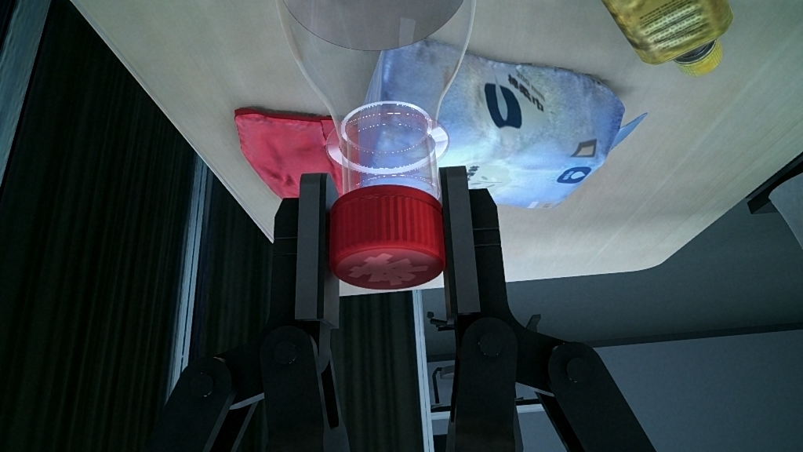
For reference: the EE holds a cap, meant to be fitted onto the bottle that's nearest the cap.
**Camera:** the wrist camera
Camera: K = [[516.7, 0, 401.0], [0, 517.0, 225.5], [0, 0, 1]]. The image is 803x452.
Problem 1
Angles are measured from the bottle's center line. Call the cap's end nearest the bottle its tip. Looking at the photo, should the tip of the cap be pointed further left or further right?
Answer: It should be pointed further left.
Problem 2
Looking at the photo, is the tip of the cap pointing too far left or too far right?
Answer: It's pointing too far right.
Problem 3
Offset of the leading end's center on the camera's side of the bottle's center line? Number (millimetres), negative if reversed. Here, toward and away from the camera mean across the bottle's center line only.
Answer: -4
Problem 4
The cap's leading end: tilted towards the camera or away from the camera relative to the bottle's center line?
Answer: away
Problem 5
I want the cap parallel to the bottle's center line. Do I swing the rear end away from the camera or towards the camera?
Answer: away
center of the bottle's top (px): (392, 198)
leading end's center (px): (386, 214)
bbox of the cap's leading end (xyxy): [330, 183, 442, 239]
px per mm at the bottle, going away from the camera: 1.7
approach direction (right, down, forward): [-0.07, -0.92, 0.39]
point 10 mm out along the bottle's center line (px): (394, 234)
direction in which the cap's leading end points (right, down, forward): [-0.03, -0.88, 0.47]
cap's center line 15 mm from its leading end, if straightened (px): (390, 268)
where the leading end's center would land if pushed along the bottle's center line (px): (386, 206)
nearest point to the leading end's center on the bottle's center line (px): (392, 206)
